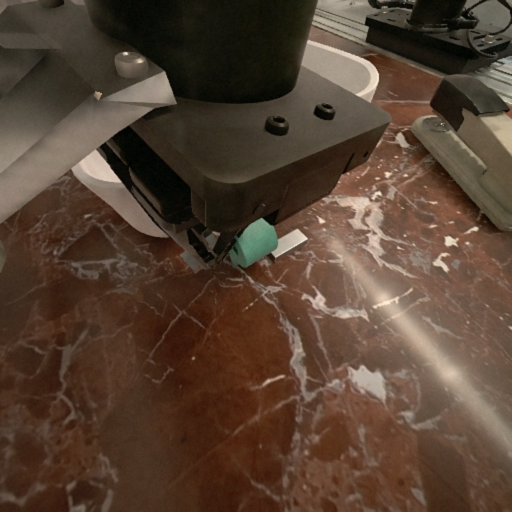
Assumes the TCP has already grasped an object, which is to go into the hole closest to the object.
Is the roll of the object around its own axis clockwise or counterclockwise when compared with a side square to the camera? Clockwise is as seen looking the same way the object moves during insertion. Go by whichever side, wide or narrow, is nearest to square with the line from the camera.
counterclockwise
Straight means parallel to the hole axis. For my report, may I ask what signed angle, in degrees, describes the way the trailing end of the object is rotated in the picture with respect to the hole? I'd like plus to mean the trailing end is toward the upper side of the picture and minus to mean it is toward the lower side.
-7.5°
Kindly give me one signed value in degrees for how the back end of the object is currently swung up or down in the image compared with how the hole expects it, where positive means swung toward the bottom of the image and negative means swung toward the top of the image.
+7.5°
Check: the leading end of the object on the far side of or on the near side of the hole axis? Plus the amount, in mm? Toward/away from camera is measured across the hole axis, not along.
Unclear from this view: somewhere between 3.0 mm to the near side and 10.0 mm to the far side. A closer look or another angle would help.
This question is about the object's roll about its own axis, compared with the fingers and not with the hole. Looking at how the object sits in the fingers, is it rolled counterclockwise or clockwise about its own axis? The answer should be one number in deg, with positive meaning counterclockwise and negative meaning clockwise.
-7.9
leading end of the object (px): (218, 242)
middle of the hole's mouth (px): (231, 244)
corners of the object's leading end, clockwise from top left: (211, 232), (224, 247), (224, 251), (211, 237)
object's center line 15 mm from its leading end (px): (198, 256)
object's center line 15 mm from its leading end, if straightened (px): (196, 253)
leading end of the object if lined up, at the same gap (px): (222, 248)
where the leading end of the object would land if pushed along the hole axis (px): (226, 237)
